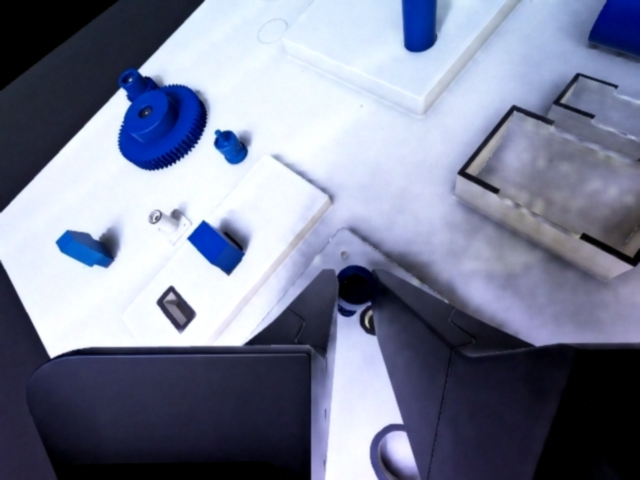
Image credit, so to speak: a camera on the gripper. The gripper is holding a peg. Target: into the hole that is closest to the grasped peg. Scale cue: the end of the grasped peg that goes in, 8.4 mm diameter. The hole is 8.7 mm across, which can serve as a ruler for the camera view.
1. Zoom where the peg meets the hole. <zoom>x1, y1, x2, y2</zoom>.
<zoom>300, 230, 440, 370</zoom>
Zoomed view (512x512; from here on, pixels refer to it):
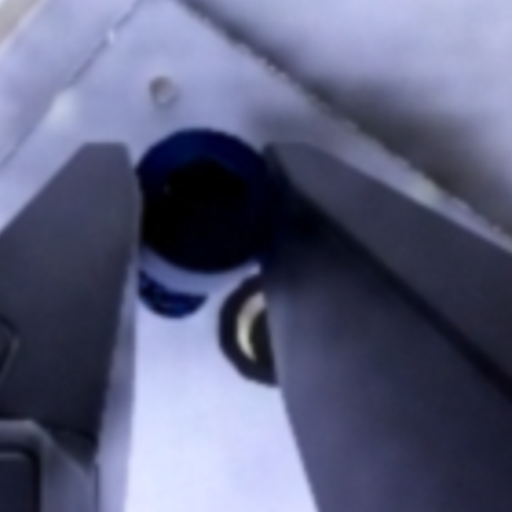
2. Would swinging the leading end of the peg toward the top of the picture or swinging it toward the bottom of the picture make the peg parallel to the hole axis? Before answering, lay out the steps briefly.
Leading end at (171, 280)
20 mm back along its center line: (190, 230)
If it were straight, that would be at (124, 244)
The difference has a component of 12.1 px toward the top of the picture
At about 11.09 px/mm, that's 12.1 / 11.09 = 1.1 mm
Its tail end leans asin(1.1 / 20) = 3° that way, so its leading end points toward the bottom of the picture
=> Up
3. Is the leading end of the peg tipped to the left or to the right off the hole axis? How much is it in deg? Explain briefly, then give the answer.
Leading end at (171, 280)
20 mm back along its center line: (190, 230)
If it were straight, that would be at (124, 244)
The difference has a component of 64.4 px to the right
At about 10.92 px/mm, that's 64.4 / 10.92 = 5.9 mm
Its tail end leans asin(5.9 / 20) = 17° that way, so its leading end points to the left
=> 17 degrees left
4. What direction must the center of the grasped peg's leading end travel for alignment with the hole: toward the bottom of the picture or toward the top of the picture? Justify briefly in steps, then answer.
Leading end at (171, 280), hole at (274, 327)
Gap along the axis ≈ 15.3 mm
Pushed straight in, it lands at (199, 301)
Its miss has a component of 29.4 px toward the top of the picture
Scale that way ≈ 8.9 px/mm
Offset = 29.4 / 8.9 = 3.3 mm
=> Down
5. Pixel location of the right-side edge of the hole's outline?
(314, 326)
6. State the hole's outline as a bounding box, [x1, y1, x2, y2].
[236, 288, 314, 367]
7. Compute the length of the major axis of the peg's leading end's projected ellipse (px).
81
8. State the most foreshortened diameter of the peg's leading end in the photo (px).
76
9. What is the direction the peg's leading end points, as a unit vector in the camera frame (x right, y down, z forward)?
[-0.01, 0.40, 0.91]
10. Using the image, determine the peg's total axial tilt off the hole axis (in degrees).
17
